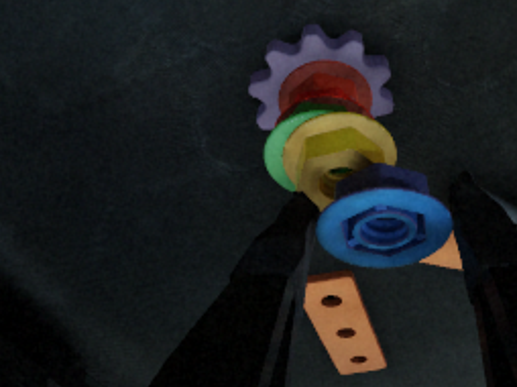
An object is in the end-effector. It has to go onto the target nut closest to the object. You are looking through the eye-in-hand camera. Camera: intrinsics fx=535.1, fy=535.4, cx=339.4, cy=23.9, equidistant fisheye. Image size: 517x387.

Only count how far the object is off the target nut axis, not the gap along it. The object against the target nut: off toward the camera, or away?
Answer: toward the camera
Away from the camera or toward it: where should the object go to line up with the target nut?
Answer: Away from it
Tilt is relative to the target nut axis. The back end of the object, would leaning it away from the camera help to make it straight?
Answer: No
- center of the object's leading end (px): (382, 195)
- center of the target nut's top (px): (341, 184)
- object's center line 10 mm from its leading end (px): (384, 225)
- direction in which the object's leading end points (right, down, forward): [0.02, -0.54, 0.84]
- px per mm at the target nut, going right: 3.5
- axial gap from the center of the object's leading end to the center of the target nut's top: 9 mm
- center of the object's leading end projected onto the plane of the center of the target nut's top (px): (379, 173)
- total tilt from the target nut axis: 7 degrees
